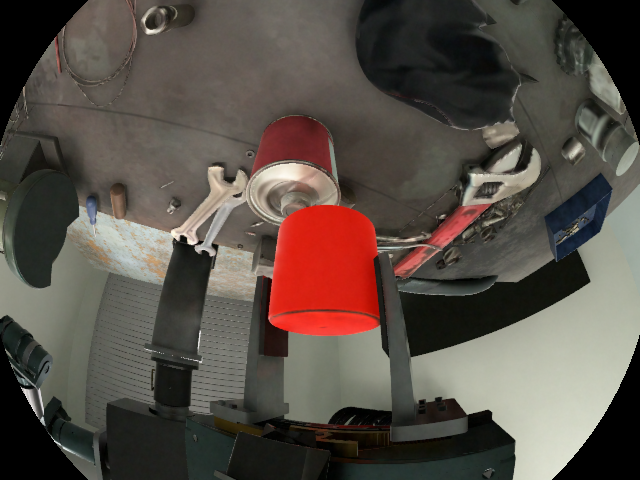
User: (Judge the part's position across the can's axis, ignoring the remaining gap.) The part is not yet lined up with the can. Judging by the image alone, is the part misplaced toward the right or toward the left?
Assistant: Toward the right
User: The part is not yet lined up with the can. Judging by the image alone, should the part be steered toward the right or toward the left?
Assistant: Toward the left
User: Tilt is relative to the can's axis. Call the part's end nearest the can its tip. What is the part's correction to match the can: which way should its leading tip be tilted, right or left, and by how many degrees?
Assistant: Left, 3 degrees
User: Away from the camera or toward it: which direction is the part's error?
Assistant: Toward the camera.
